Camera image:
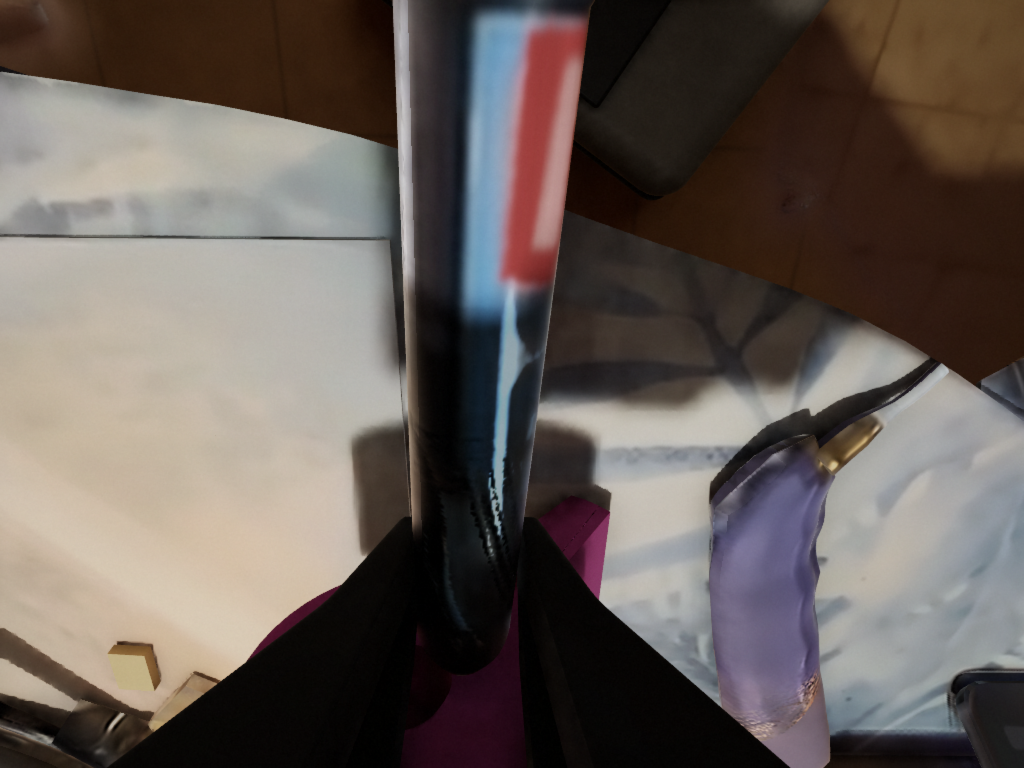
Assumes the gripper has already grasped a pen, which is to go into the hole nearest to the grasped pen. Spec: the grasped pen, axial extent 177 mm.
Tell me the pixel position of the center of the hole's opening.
(403, 684)
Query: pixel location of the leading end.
(461, 640)
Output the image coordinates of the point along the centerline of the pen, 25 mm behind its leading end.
(463, 554)
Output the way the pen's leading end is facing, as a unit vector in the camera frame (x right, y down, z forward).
[-0.06, 0.83, 0.55]
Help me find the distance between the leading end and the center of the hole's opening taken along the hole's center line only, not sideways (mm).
12.0
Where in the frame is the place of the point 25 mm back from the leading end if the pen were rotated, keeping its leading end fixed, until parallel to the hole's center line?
(462, 539)
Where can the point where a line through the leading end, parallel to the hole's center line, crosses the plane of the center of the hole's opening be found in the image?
(461, 683)
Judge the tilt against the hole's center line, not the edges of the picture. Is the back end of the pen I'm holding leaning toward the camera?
Yes.
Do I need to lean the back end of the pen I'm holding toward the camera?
No.
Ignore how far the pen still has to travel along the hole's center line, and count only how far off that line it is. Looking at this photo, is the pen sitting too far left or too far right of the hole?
It's sitting too far right.
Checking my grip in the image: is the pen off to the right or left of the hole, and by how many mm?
Right, 11.8 mm
